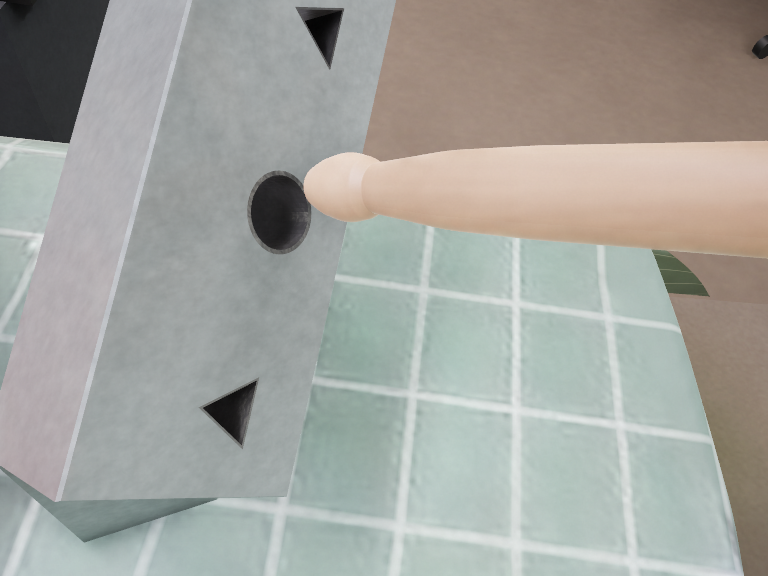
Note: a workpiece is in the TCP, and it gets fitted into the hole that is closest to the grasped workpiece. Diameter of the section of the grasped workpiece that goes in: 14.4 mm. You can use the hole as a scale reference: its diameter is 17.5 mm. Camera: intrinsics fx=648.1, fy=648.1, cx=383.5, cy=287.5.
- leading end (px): (313, 186)
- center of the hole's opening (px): (280, 212)
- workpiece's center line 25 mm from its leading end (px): (403, 189)
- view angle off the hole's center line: 40.5°
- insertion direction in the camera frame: [-0.76, -0.08, 0.65]
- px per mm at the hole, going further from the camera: 3.3
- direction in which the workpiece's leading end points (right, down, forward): [-0.77, -0.12, 0.62]
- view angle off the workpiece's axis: 44.4°
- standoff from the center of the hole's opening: 12.9 mm
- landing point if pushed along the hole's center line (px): (275, 187)
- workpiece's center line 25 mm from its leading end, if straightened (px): (402, 183)
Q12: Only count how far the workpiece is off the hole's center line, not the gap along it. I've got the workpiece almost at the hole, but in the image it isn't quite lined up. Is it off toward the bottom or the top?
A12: top
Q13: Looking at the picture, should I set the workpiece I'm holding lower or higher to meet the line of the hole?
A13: lower
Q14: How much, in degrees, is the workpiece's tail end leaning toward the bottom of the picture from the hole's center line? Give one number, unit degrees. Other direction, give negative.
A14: 2.6
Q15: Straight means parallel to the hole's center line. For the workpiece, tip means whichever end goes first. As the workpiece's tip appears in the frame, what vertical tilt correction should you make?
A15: Tip tilted down
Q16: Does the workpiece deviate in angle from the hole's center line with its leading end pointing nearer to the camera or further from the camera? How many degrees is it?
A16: 1.0° nearer
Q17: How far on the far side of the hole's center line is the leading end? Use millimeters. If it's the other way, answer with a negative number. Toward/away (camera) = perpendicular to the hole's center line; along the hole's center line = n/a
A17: -1.3
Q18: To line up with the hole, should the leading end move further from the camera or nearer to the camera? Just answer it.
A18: further
